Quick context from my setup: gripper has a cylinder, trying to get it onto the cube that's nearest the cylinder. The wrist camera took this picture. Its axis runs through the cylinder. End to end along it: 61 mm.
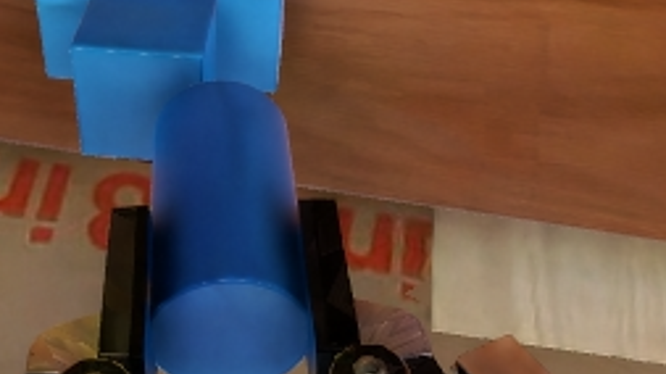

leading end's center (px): [220, 135]
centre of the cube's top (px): [138, 108]
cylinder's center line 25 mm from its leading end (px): [223, 207]
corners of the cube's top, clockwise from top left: [68, 45], [203, 56], [202, 166], [80, 156]
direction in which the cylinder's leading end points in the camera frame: [-0.07, -0.66, 0.75]
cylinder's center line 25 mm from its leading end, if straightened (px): [208, 208]
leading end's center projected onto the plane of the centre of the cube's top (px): [222, 124]

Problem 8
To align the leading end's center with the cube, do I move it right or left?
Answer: left

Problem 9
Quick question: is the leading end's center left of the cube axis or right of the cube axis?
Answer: right

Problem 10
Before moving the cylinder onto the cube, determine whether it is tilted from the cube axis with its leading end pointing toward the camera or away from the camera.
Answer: away

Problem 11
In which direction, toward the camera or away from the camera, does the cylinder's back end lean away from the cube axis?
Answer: toward

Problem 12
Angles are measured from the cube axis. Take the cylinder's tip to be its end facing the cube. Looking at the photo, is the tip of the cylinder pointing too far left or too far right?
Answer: It's pointing too far left.

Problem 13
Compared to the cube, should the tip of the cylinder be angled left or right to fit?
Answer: Right.
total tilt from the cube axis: 7°
